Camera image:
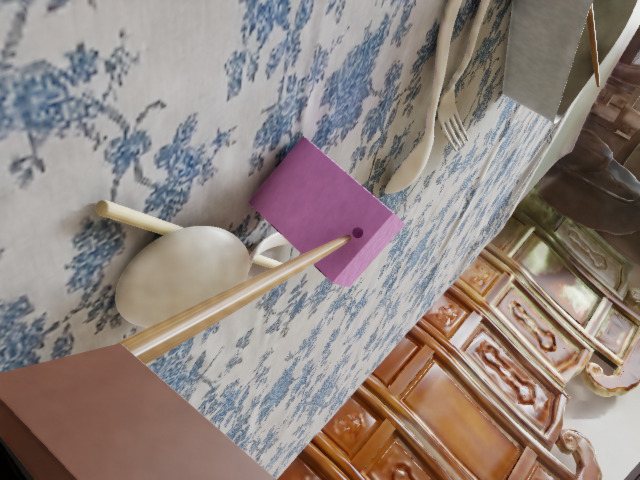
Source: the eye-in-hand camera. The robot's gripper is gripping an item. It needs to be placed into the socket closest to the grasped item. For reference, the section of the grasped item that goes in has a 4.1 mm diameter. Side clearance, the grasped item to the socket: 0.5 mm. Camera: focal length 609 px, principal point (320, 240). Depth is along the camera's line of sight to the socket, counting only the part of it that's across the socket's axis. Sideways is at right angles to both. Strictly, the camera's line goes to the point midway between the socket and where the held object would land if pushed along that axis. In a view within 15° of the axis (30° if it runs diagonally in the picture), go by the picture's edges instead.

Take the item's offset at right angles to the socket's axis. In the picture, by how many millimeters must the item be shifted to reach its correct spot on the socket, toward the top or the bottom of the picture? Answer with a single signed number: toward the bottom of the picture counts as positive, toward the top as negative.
-4 mm

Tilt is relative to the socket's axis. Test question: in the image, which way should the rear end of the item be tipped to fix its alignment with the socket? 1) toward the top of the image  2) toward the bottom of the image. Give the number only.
1

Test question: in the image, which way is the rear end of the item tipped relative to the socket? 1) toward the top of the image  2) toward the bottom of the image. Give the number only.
2

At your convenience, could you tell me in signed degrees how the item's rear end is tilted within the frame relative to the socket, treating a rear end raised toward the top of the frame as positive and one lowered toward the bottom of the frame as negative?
-15°

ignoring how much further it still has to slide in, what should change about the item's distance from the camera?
make it closer

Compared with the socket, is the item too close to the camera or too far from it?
Too far

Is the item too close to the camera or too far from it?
Too far
